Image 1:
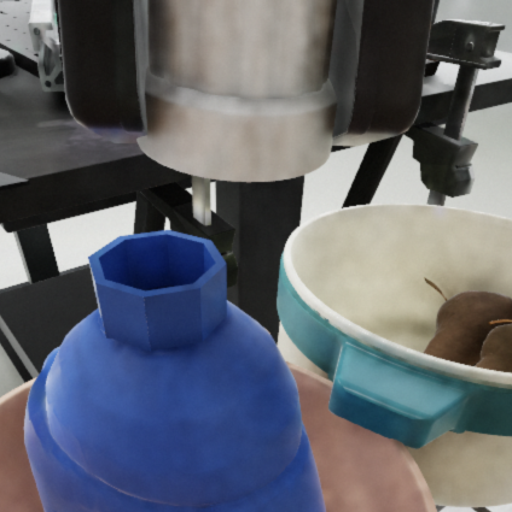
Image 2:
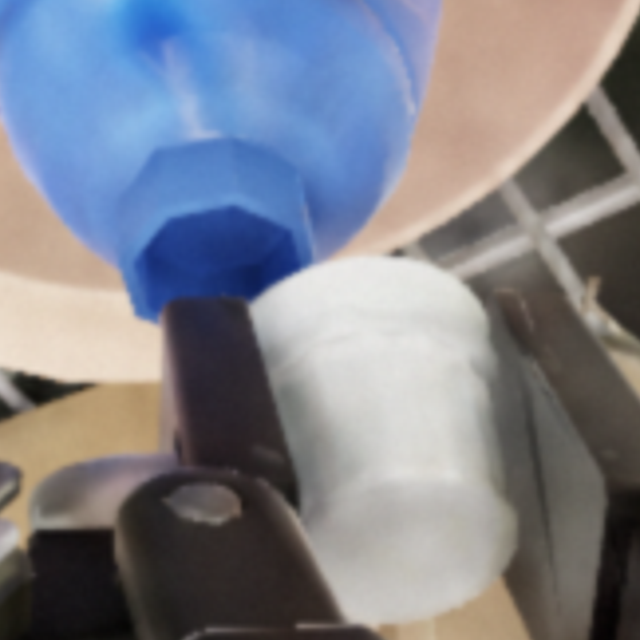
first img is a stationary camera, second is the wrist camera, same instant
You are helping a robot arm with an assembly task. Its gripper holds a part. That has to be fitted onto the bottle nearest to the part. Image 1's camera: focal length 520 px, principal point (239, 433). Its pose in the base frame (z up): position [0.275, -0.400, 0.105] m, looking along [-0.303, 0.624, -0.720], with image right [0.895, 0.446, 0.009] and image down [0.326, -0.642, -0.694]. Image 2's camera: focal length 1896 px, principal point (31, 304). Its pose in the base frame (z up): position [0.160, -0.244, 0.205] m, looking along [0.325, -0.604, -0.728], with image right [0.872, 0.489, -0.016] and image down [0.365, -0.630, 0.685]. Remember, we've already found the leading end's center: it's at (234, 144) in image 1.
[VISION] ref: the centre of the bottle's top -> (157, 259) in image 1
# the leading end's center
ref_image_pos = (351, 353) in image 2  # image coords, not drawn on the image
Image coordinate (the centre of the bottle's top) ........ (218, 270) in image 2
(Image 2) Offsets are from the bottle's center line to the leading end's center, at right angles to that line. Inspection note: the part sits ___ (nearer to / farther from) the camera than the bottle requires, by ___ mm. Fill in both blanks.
Nearer to, 1 mm

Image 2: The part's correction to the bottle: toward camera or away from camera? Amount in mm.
Away from camera, 1 mm.

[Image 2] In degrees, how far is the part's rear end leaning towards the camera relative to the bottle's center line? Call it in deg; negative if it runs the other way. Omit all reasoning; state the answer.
-1
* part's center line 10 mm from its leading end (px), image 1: (239, 48)
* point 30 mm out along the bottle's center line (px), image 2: (238, 507)
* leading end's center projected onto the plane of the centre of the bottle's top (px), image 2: (336, 250)
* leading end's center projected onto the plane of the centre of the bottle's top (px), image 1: (233, 249)

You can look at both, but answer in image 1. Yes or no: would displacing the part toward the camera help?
Yes

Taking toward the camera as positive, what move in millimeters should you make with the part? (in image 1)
2 mm
